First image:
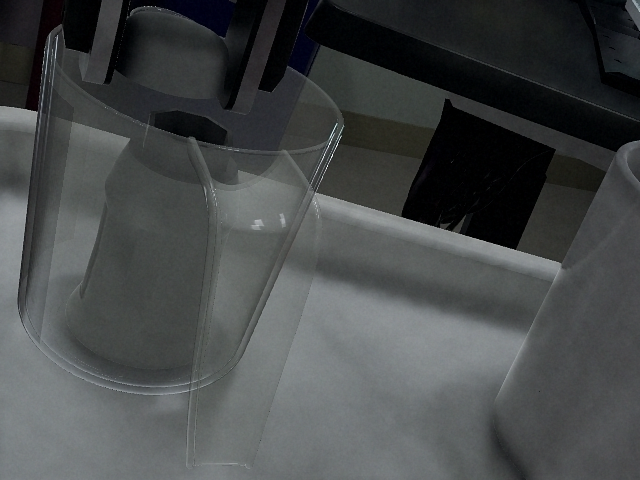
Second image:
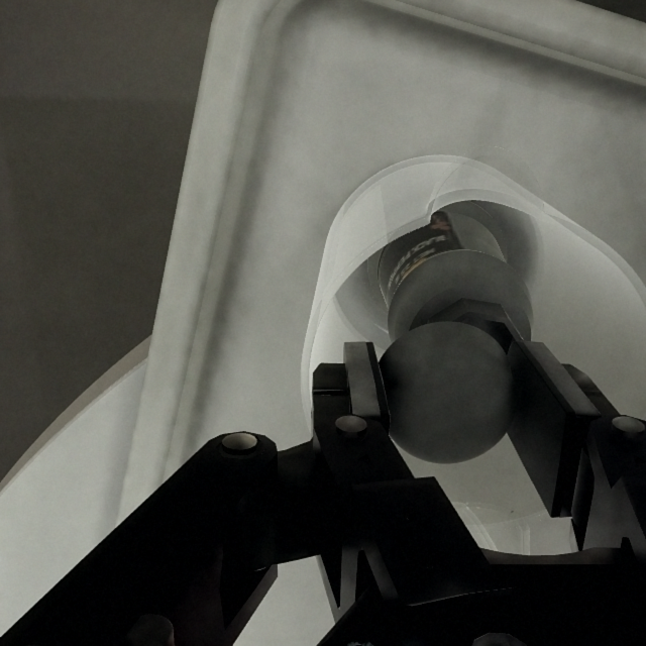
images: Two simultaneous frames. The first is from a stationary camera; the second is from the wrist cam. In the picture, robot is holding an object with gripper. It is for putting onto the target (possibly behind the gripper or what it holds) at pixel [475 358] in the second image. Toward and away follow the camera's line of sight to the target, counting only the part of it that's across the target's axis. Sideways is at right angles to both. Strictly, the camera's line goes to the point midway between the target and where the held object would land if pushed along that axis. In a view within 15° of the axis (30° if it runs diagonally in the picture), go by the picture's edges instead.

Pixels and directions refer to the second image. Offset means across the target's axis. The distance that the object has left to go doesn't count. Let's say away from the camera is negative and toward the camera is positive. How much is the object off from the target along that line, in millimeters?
+4 mm
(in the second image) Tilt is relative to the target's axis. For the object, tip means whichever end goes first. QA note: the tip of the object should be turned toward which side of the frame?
Right
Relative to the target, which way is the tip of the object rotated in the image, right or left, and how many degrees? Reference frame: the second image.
Left, 2 degrees
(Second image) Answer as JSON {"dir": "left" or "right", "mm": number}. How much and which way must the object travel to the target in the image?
{"dir": "right", "mm": 9}
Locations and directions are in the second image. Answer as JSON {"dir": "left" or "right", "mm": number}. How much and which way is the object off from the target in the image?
{"dir": "left", "mm": 9}
